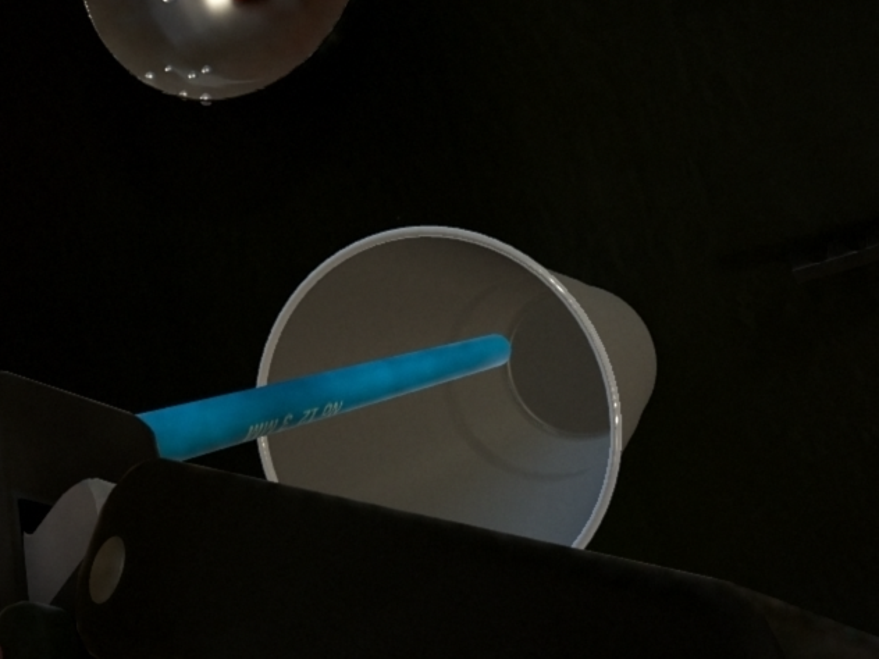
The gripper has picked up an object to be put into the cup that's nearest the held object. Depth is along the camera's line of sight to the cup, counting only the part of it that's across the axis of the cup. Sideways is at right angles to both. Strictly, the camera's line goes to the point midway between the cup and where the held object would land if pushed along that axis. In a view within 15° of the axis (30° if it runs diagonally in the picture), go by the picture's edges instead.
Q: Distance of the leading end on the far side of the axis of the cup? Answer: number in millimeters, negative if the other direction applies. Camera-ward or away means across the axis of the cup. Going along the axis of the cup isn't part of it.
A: -30.8

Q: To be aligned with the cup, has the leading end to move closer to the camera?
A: no

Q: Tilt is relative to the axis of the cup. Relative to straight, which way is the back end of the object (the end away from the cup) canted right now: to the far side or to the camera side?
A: Far side

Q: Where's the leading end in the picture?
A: [497, 349]

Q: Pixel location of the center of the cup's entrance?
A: [425, 421]

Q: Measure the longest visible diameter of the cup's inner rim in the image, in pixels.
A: 376 px

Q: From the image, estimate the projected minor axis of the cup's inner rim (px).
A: 343 px

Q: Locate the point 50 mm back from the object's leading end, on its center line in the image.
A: [412, 371]

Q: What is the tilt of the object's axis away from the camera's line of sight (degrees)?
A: 19 degrees

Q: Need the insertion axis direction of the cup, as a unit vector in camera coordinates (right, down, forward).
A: [0.39, -0.01, 0.92]

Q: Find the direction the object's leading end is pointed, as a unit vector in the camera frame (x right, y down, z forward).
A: [0.43, -0.02, 0.90]

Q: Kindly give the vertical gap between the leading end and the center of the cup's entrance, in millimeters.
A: 22.7 mm

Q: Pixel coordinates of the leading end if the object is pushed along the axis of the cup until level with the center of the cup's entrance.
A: [523, 342]
